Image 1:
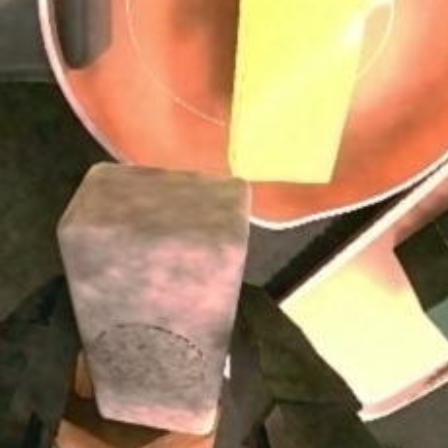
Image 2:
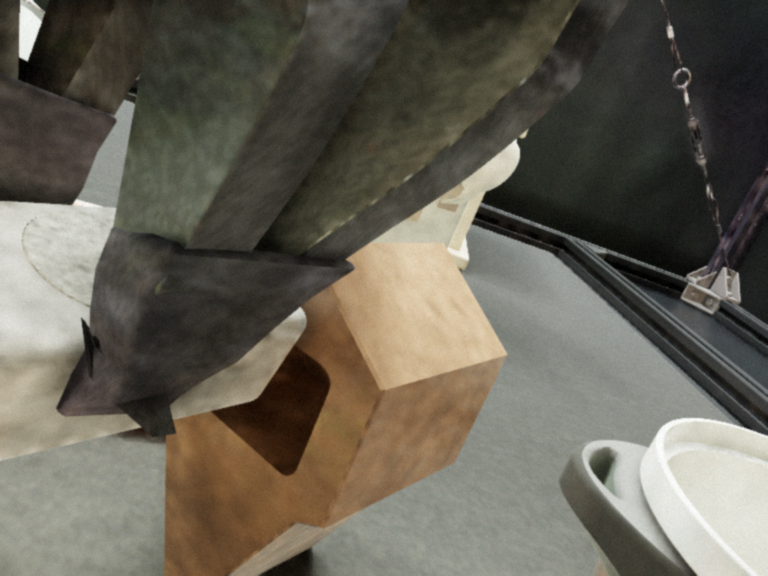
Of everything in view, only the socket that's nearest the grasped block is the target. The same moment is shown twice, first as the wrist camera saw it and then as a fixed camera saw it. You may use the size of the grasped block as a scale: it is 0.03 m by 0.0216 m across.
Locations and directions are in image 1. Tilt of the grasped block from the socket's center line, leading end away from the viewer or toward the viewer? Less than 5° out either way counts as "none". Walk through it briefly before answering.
Leading end at (161, 395)
50 mm back along its center line: (159, 258)
If it were straight, that would be at (159, 256)
The difference has a component of 1.4 px toward the viewer
At about 3.71 px/mm, that's 1.4 / 3.71 = 0.4 mm
Its back end leans asin(0.4 / 50) = 0° that way
Answer: none
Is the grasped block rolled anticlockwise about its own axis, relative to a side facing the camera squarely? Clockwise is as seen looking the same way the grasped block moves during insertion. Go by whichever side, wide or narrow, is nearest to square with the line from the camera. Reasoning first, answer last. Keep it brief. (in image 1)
Across its leading end, its midline runs from (108, 386) to (214, 404)
Square to the camera, that would run from (106, 395) to (215, 394)
So it's rolled about 12° clockwise
Answer: no
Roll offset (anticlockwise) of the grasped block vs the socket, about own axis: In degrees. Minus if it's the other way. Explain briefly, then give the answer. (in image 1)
Across its leading end, its midline runs from (108, 386) to (214, 404)
Matched to the socket, that would run from (106, 397) to (215, 393)
So it's rolled about 13° clockwise
Answer: -13
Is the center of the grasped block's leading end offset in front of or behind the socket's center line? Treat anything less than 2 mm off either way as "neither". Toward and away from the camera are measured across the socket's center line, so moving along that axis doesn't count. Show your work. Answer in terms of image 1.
Image 1: leading end at (161, 395), socket at (130, 362)
Image 2: leading end at (240, 305), socket at (254, 382)
Let g be the gap along the axis, d the offset away from image 1's camera, and s the offset to the right in image 1
s ≈ 7.8 mm
In image 1 it looks -9.5 mm out along the axis: 0.56 g + 0.82 d - 0.04 s = -9.5
In image 2 it looks -14.1 mm across the axis (down is positive): 0.77 d - 0.63 s = -14.1
Solving: g = 1.1 mm, d = -11.9 mm
Answer: in front
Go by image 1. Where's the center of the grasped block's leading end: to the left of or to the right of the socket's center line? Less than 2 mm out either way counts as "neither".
right
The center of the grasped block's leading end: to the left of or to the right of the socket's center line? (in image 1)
right
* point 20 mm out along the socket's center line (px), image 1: (126, 317)
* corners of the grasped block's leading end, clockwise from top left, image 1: (117, 355), (219, 372), (209, 438), (98, 419)
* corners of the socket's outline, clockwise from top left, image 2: (219, 288), (335, 375), (291, 482), (184, 388)
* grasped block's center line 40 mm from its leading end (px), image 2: (27, 322)
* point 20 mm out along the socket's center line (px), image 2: (164, 401)
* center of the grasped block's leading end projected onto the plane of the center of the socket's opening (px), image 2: (244, 305)
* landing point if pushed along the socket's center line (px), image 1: (161, 397)
